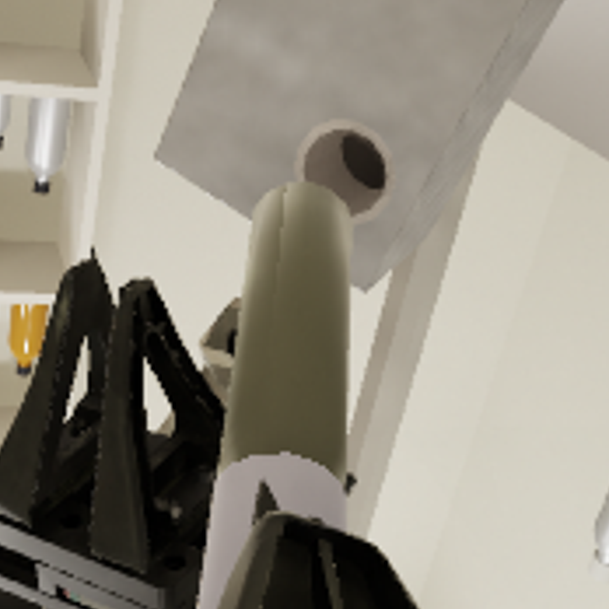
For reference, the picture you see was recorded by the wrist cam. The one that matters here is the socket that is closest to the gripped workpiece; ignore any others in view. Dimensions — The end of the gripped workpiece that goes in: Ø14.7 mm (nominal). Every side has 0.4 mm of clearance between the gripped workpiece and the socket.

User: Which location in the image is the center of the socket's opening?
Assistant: [344, 173]

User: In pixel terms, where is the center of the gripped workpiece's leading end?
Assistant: [301, 221]

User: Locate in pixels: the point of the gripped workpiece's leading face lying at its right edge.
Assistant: [352, 219]

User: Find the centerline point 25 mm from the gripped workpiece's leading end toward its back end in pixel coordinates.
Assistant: [293, 327]

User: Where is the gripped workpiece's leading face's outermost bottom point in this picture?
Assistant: [300, 262]

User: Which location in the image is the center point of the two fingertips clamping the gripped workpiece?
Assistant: [266, 591]

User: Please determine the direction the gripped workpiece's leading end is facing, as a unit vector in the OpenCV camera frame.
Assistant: [0.12, -0.64, 0.76]

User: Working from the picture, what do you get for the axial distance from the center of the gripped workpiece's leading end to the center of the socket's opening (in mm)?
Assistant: 35.5

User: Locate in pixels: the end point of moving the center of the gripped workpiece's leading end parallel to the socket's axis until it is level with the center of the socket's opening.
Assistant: [386, 162]

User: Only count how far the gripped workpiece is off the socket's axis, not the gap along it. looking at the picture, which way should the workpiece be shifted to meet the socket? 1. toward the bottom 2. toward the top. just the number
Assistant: 1

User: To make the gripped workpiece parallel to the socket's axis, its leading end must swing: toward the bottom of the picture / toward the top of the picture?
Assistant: Down

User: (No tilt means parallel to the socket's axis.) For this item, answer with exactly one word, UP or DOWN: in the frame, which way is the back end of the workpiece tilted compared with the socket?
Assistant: DOWN

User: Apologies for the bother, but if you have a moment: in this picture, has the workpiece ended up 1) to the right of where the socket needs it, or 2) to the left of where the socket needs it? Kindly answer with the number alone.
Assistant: 1

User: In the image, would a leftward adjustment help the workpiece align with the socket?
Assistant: Yes
